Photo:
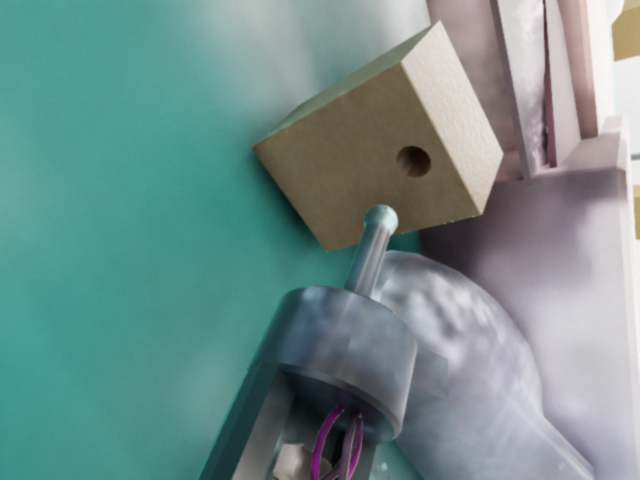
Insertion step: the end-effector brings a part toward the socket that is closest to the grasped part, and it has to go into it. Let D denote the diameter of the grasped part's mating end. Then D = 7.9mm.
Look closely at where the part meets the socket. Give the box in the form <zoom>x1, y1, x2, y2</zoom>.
<zoom>260, 110, 480, 330</zoom>
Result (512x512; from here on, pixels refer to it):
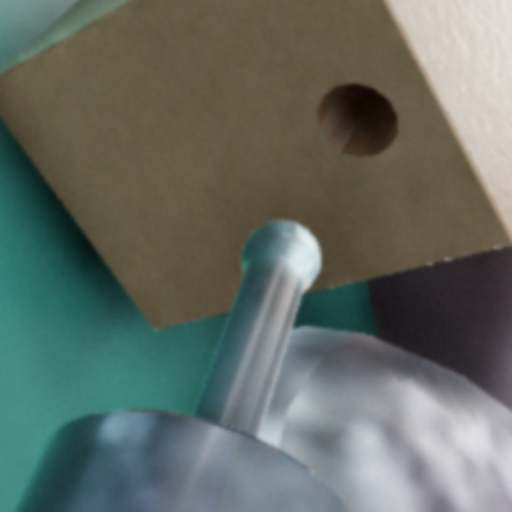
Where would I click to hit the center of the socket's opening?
(356, 121)
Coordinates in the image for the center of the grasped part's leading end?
(289, 233)
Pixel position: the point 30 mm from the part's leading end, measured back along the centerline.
(206, 481)
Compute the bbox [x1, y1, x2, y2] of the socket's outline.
[317, 84, 397, 156]
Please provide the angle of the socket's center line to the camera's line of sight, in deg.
35°
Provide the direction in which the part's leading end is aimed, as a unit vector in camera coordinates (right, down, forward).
[0.32, -0.72, 0.62]
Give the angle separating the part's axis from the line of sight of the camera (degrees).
45°
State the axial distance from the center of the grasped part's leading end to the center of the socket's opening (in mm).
21 mm
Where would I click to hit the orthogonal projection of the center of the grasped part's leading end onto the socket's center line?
(291, 227)
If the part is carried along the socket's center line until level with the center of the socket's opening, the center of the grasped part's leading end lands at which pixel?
(354, 127)
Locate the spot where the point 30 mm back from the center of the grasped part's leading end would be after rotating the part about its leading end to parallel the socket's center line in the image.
(157, 448)
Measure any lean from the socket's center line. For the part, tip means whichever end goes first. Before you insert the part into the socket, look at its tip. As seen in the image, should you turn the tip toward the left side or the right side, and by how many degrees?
The right side, 9 degrees
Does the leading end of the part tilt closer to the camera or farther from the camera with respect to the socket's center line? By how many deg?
Closer, 2°
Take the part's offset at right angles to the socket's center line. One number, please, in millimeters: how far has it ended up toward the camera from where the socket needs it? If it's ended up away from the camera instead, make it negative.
-1 mm
